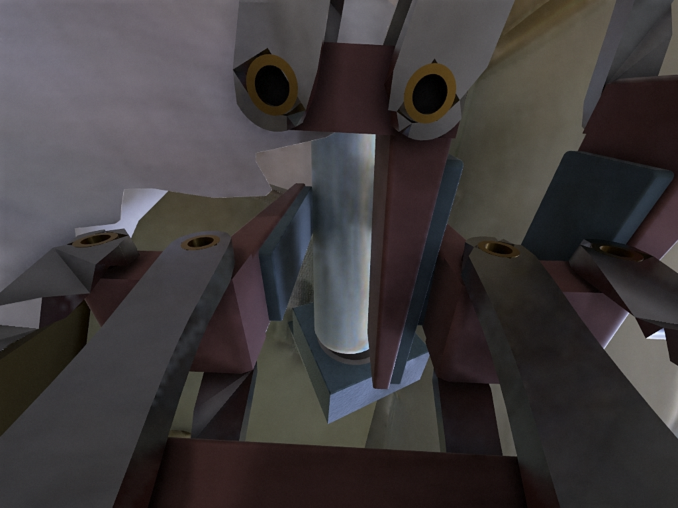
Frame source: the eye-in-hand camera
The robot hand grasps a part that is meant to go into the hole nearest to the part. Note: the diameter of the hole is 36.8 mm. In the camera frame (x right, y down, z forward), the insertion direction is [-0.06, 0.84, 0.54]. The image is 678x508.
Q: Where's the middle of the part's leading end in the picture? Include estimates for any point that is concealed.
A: (348, 331)
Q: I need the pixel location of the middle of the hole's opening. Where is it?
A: (352, 332)
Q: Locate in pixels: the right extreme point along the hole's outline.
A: (383, 337)
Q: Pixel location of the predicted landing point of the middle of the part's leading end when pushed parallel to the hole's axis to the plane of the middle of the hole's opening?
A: (346, 345)
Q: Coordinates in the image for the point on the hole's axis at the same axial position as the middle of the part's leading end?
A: (354, 318)
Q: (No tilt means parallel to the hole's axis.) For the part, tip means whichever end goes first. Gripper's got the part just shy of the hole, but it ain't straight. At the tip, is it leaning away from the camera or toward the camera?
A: Toward
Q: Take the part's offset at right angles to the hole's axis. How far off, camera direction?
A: 10 mm too close to the camera.
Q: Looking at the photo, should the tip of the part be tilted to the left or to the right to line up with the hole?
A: To the left.
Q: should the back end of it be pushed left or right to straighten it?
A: right
